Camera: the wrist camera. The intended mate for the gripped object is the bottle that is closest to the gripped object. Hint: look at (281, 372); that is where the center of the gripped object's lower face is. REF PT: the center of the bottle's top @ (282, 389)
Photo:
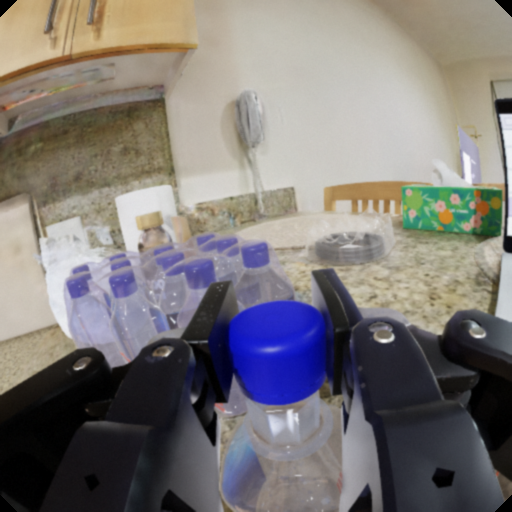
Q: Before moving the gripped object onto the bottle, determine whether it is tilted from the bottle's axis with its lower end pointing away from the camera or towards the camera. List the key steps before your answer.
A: If it were straight, the gripped object would be seen about 46° from end-on
It's seen about 49° from end-on
Its tail end leans 49 - 46 = 3° away from the camera, so its lower end points towards the camera
Answer: Towards

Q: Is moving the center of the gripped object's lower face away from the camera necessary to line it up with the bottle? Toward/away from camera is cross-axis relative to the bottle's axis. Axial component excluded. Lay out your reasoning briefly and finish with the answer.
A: Lower end at (281, 372), bottle at (282, 389)
Gap along the axis ≈ 2.8 mm
Pushed straight on, it lands at (282, 378)
Its miss has a component of 10.8 px away from the camera
Scale that way ≈ 2.2 px/mm
Offset = 10.8 / 2.2 = 4.9 mm
Answer: No
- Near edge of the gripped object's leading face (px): (286, 405)
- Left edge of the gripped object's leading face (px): (236, 378)
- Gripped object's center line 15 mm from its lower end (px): (275, 334)
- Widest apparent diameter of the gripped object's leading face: 92 px
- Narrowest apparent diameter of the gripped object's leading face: 59 px
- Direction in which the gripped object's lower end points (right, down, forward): [0.16, 0.96, 0.22]
